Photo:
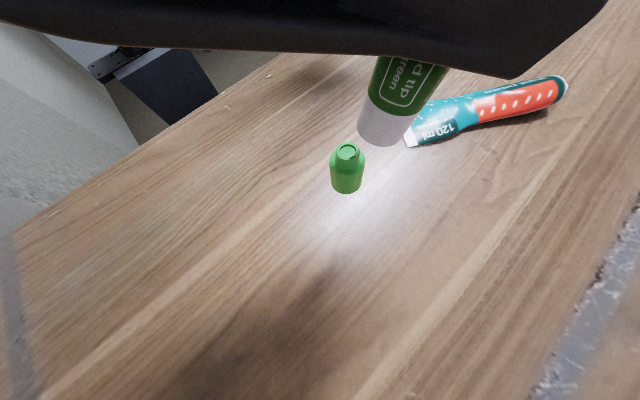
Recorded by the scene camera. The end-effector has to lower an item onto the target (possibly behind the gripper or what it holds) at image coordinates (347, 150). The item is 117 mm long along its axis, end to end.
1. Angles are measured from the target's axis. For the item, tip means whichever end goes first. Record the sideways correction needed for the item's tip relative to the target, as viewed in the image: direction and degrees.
Right, 10°
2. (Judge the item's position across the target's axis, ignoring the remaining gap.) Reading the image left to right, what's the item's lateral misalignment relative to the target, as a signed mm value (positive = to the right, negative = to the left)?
+10.8 mm
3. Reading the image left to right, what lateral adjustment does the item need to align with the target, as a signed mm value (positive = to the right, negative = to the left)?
-10.8 mm
